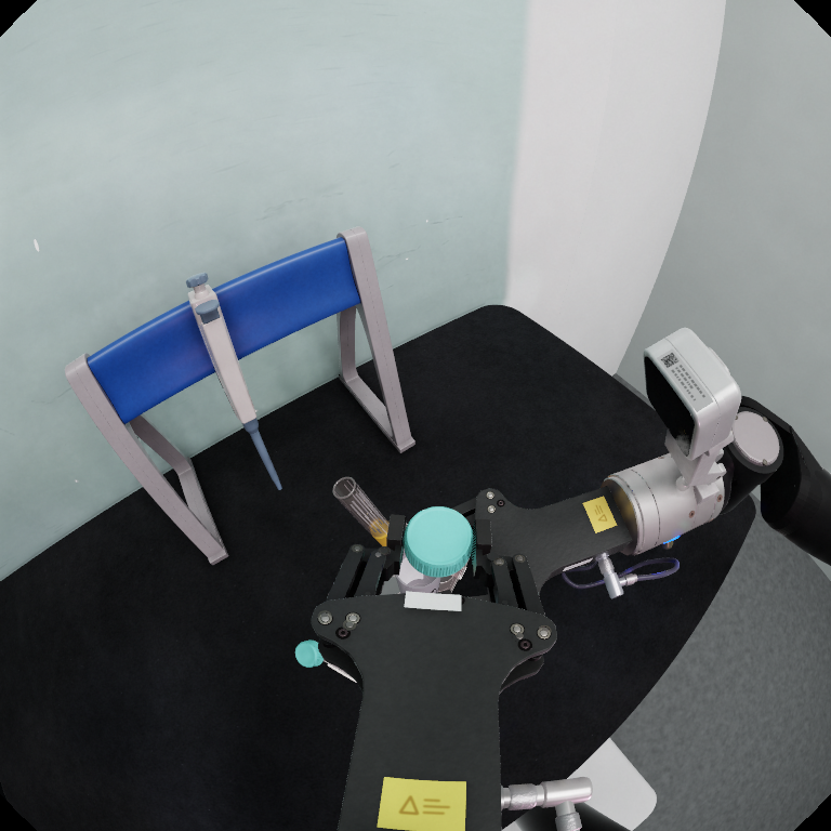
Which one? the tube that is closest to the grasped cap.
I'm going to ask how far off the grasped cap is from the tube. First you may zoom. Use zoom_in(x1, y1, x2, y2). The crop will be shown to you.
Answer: zoom_in(370, 480, 500, 610)
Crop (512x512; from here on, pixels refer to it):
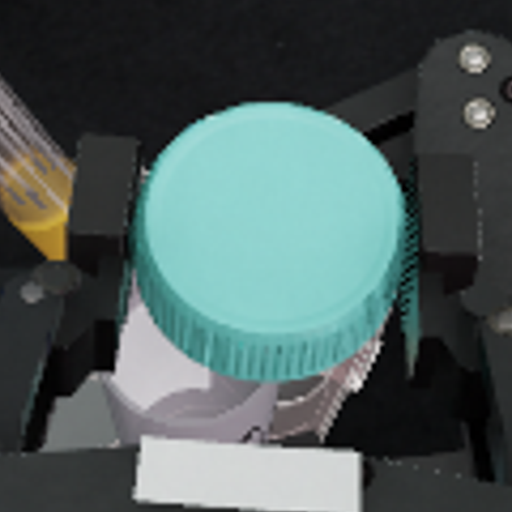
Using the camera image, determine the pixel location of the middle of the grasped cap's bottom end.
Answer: (267, 258)
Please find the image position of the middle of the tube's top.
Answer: (189, 334)
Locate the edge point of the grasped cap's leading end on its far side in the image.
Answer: (271, 141)
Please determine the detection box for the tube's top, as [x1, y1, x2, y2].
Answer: [92, 245, 286, 427]
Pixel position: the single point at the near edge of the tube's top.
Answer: (183, 427)
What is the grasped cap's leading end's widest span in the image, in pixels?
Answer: 265 px
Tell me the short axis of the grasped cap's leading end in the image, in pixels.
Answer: 240 px
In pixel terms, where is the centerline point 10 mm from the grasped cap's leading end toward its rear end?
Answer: (271, 228)
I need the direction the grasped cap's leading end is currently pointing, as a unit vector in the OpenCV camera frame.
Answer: [0.00, 0.66, 0.75]
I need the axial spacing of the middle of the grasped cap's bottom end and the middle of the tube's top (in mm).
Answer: 27 mm
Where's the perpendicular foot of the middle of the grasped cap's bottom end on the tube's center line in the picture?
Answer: (188, 274)
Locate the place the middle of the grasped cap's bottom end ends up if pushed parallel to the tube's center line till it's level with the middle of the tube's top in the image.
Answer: (260, 319)
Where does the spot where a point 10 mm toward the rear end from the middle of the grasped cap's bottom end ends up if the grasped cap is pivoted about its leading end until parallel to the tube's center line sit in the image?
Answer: (270, 231)
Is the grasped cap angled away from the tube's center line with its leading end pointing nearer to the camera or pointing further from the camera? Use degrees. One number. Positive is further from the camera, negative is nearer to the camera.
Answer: -3
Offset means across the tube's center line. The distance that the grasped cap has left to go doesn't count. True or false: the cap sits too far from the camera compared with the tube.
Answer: True
